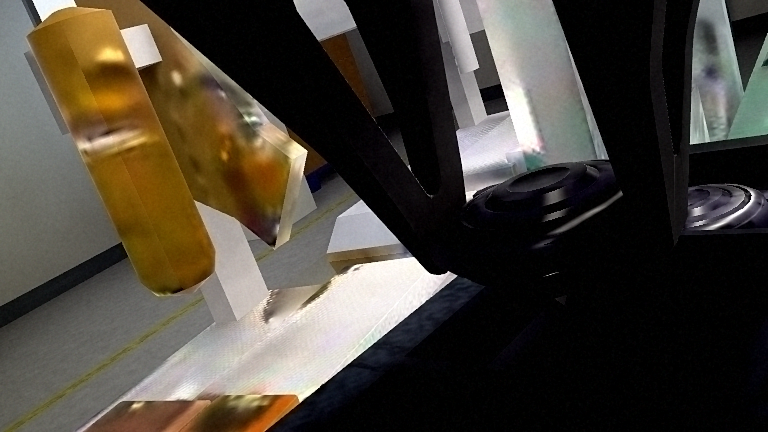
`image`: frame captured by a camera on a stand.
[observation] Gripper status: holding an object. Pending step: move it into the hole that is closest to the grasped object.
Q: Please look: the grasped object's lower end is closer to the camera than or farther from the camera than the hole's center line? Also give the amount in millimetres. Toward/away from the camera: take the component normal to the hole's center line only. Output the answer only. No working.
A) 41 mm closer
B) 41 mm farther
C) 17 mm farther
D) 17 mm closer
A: D

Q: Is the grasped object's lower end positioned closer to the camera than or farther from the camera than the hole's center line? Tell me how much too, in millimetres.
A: 17 mm closer

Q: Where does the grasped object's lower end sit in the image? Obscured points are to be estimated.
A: x=556, y=241

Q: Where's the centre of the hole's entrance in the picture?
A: x=603, y=296

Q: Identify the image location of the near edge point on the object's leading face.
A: x=566, y=284

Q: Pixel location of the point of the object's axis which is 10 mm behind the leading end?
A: x=541, y=192

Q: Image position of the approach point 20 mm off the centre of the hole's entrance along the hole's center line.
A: x=579, y=212

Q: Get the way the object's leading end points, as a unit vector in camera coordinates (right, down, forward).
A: [0.33, 0.91, 0.26]

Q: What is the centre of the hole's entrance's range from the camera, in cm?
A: 16.0 cm

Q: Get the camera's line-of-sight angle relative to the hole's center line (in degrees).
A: 64

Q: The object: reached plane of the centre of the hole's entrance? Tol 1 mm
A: No

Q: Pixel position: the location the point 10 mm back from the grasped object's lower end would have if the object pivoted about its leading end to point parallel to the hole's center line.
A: x=542, y=192

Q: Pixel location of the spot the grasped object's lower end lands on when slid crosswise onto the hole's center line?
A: x=577, y=206
